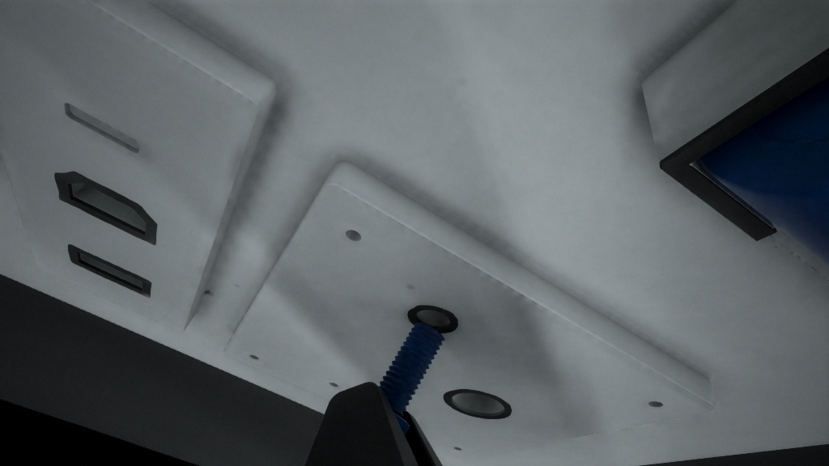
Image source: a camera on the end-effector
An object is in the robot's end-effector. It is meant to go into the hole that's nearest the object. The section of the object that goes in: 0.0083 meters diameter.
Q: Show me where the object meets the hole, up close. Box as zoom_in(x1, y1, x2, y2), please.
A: zoom_in(350, 240, 510, 400)
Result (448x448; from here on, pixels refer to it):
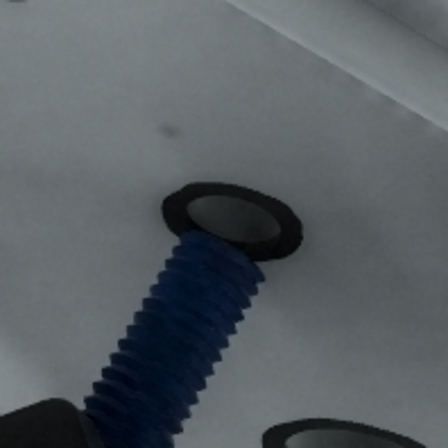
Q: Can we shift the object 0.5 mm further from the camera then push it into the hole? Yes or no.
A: No. Tilt the object's tail end 16.7° to the right and 13.2° nearer to the camera, pivoting on its leading end. Then make that move, and push it straight in.
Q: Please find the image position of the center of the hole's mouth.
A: [232, 224]
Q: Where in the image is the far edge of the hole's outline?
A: [226, 248]
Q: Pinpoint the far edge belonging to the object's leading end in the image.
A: [224, 269]
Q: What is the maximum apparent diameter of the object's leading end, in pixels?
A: 97 px
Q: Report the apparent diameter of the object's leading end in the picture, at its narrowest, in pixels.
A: 25 px
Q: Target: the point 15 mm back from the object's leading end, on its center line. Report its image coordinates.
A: [132, 411]
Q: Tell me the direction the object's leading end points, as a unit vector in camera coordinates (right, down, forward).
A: [0.51, -0.75, 0.42]
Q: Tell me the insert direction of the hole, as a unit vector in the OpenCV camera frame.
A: [0.23, -0.72, 0.65]
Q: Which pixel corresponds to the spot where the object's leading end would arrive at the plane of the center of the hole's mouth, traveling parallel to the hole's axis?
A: [232, 221]
